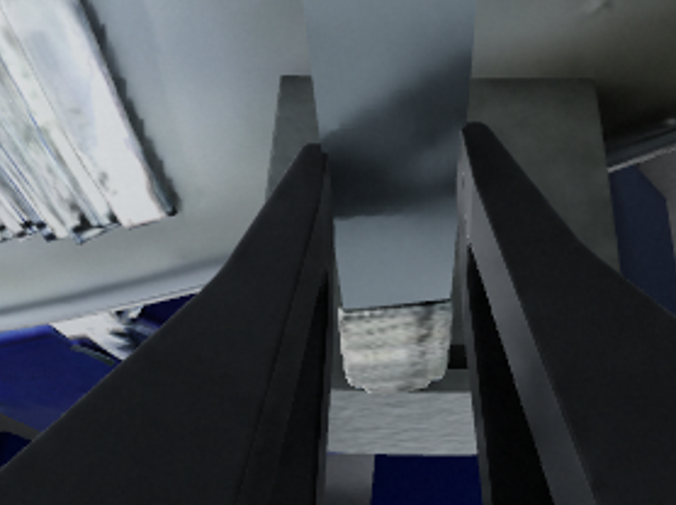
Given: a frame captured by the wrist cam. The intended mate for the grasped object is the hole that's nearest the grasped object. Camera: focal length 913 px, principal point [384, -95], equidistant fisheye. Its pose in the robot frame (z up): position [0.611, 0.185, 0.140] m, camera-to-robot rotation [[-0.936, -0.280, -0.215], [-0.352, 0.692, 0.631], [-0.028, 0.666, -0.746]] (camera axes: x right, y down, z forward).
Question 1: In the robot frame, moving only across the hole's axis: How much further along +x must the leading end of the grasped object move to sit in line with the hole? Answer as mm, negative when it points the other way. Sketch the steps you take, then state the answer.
Move right ≈ 10.5 mm, along [-0.93, -0.36, 0.08]
Move to the far side ≈ 8.2 mm, along [-0.07, -0.03, -1.00]
x: 10.5 × -0.93 + 8.2 × -0.07 = -10.3 mm
Answer: -10.3
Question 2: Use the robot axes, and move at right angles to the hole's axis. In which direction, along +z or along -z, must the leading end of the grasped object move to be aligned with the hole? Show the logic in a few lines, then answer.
Move right ≈ 10.5 mm, along [-0.93, -0.36, 0.08]
Move to the far side ≈ 8.2 mm, along [-0.07, -0.03, -1.00]
z: 10.5 × 0.08 + 8.2 × -1.0 = -7.4 mm
Answer: -z
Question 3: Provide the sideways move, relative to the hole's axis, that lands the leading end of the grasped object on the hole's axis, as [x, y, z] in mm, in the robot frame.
[-10.4, -4.0, -7.4]
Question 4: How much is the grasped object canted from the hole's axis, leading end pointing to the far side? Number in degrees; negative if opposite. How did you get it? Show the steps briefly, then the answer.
Leading end at [397, 388]
50 mm back along its center line: [395, 287]
If it were straight, that would be at [398, 291]
The difference has a component of 3.9 px to the far side
At about 5.75 px/mm, that's 3.9 / 5.75 = 0.7 mm
Its tail end leans asin(0.7 / 50) = 1° that way, so its leading end points to the near side
Answer: -1
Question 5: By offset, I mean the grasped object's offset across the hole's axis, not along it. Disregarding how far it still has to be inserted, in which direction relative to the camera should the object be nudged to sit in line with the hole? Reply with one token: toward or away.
away
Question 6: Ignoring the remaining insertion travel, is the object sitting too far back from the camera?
No.
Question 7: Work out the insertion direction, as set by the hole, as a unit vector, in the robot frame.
[-0.36, 0.93, 0.00]
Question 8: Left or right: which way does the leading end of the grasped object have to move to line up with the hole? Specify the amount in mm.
10.5 mm right
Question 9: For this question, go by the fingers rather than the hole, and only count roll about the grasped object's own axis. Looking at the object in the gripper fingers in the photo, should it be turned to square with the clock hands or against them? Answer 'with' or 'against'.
with
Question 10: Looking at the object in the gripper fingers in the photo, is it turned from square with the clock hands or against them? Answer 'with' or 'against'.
against
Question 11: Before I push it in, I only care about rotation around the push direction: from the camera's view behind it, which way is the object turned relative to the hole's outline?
Counterclockwise
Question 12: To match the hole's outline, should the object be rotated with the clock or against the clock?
with
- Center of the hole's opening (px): [452, 356]
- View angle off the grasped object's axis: 19°
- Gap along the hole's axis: 0.4 mm
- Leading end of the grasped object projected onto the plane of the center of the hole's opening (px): [397, 388]
